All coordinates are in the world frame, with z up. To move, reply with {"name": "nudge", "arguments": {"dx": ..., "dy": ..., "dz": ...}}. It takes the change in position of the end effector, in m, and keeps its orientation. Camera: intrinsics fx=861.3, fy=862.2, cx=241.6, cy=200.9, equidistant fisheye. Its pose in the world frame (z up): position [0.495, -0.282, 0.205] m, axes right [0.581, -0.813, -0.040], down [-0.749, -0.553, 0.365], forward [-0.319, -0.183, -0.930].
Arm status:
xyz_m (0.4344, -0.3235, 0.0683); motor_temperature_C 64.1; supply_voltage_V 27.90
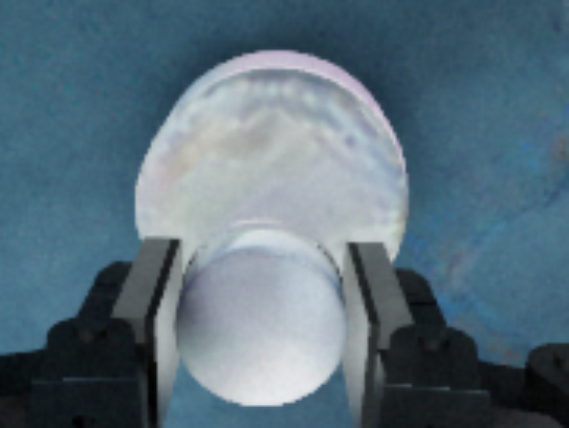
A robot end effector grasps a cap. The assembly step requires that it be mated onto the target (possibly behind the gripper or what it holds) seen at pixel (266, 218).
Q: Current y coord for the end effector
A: -0.3235 m

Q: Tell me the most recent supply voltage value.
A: 27.90 V

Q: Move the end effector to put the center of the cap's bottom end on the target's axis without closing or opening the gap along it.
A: {"name": "nudge", "arguments": {"dx": 0.0037, "dy": 0.0021, "dz": 0.0000}}
